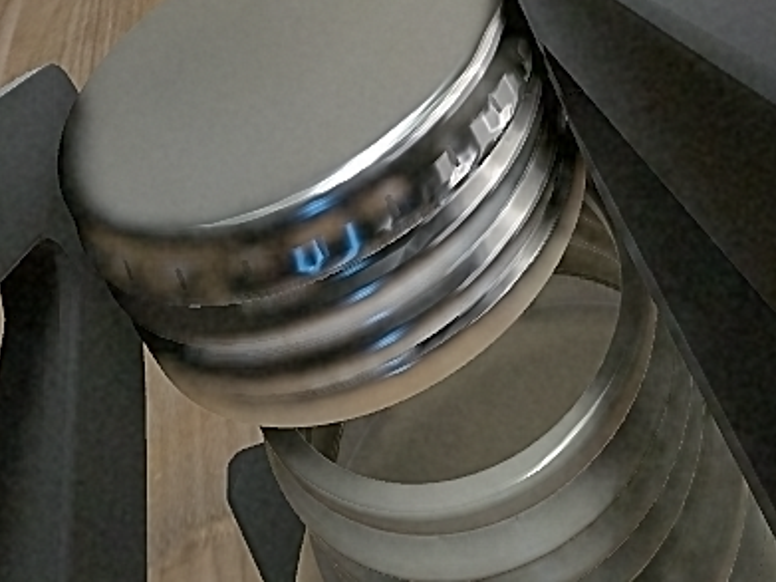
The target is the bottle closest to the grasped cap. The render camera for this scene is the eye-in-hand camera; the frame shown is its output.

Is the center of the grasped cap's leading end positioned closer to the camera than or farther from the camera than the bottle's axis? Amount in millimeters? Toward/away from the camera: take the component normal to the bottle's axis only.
Farther, 7 mm
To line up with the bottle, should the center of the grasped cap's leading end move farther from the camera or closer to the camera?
Closer
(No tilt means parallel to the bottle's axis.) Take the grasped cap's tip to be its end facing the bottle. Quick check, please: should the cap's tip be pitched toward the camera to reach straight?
No
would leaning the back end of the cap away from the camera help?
no
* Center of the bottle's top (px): [433, 282]
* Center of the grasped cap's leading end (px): [357, 199]
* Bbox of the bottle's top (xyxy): [240, 120, 648, 513]
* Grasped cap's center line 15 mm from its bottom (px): [283, 58]
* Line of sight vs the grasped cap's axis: 51°
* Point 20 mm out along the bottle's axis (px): [341, 101]
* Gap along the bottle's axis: 5 mm
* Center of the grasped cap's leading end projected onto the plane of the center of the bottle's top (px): [376, 236]
